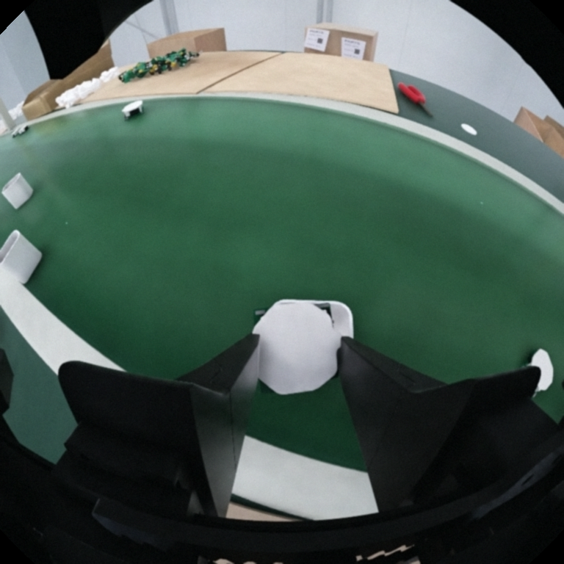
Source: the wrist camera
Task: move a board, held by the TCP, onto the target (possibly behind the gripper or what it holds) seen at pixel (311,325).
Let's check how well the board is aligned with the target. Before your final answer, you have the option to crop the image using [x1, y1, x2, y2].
[180, 250, 380, 450]
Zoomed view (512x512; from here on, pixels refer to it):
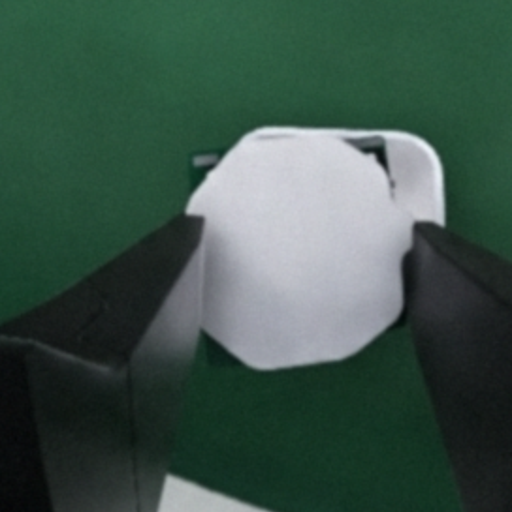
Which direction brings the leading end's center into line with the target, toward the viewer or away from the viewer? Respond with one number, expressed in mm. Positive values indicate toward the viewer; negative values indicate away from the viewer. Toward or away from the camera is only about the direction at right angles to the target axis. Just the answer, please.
-14.1
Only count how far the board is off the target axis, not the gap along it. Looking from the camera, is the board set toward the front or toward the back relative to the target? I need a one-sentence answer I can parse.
It is set toward the front.
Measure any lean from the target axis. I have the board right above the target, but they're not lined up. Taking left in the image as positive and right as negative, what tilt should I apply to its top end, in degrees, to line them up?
8°
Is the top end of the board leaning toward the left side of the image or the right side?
Right side
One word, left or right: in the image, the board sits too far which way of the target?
left
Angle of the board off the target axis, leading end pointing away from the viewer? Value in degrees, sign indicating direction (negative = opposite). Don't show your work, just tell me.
+11
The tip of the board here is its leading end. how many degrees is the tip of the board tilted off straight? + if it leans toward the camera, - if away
-11°
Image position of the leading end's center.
(298, 249)
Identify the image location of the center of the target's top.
(336, 194)
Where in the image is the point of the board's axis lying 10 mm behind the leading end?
(306, 248)
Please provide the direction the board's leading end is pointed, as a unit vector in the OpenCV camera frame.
[-0.07, 0.25, 0.96]
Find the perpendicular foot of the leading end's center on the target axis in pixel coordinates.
(339, 181)
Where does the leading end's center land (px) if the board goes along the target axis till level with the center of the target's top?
(296, 257)
